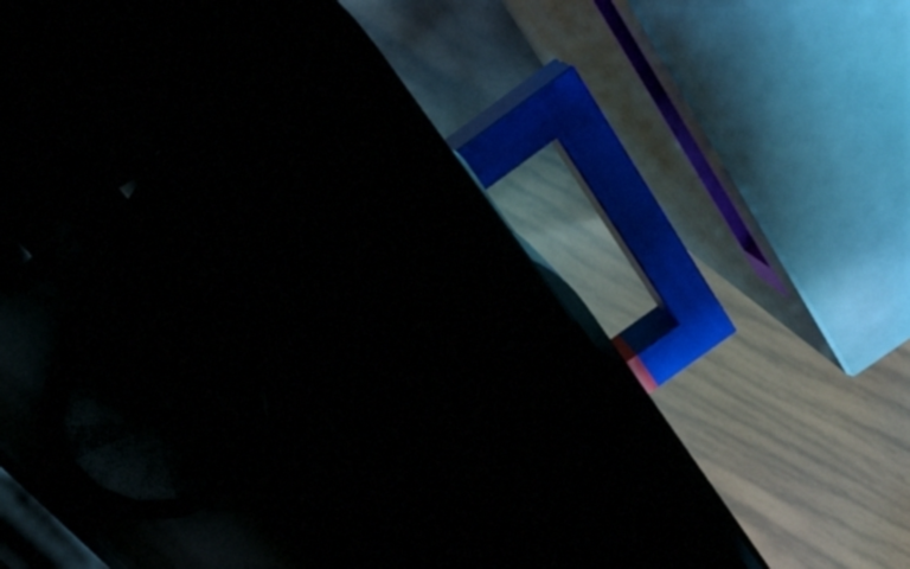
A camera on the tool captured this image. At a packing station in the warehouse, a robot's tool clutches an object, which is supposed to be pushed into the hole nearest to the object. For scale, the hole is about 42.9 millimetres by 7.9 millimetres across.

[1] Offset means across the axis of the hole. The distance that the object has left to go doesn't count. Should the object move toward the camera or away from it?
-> away
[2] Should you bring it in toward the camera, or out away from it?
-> Out away from it
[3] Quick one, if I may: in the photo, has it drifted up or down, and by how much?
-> Down, 4.7 mm
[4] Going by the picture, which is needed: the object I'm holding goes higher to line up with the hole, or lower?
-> higher
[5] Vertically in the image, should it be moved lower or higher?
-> Higher
